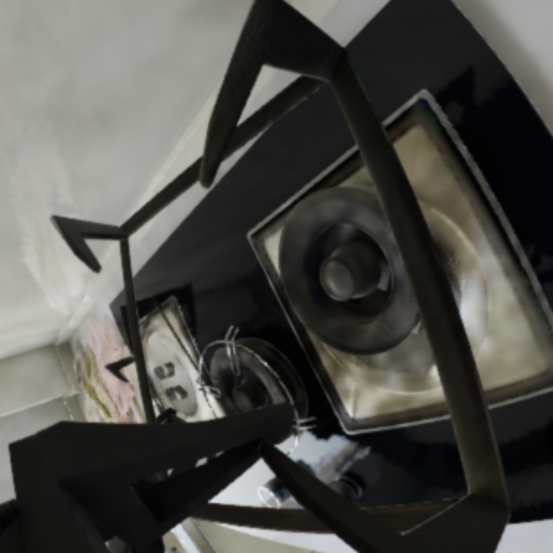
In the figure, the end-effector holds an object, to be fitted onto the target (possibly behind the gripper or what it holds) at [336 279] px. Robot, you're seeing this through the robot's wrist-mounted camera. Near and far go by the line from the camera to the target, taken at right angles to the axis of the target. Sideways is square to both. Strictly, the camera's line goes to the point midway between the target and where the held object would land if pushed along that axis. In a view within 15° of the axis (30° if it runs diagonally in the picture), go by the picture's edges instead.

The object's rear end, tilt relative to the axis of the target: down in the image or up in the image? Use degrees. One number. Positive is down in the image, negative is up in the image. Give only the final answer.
-15
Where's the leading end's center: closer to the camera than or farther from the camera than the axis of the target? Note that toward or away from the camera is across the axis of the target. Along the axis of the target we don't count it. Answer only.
closer
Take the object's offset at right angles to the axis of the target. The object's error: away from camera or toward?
Toward the camera.
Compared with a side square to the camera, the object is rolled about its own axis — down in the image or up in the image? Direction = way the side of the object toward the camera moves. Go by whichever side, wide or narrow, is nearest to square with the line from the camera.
up
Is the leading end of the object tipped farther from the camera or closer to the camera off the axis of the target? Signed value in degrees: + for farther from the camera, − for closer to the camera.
12
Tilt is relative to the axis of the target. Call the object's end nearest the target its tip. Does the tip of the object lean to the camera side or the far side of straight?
It leans to the far side, by 12°.
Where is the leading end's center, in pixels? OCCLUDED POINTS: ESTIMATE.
(239, 333)
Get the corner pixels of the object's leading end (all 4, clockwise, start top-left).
(118, 228), (343, 44), (513, 518), (168, 513)
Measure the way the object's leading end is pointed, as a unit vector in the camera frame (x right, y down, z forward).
[0.68, 0.18, 0.71]
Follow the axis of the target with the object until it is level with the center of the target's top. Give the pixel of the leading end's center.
(343, 280)
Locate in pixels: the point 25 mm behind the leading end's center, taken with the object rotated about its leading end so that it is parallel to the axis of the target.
(201, 351)
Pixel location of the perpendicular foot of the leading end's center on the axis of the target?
(231, 331)
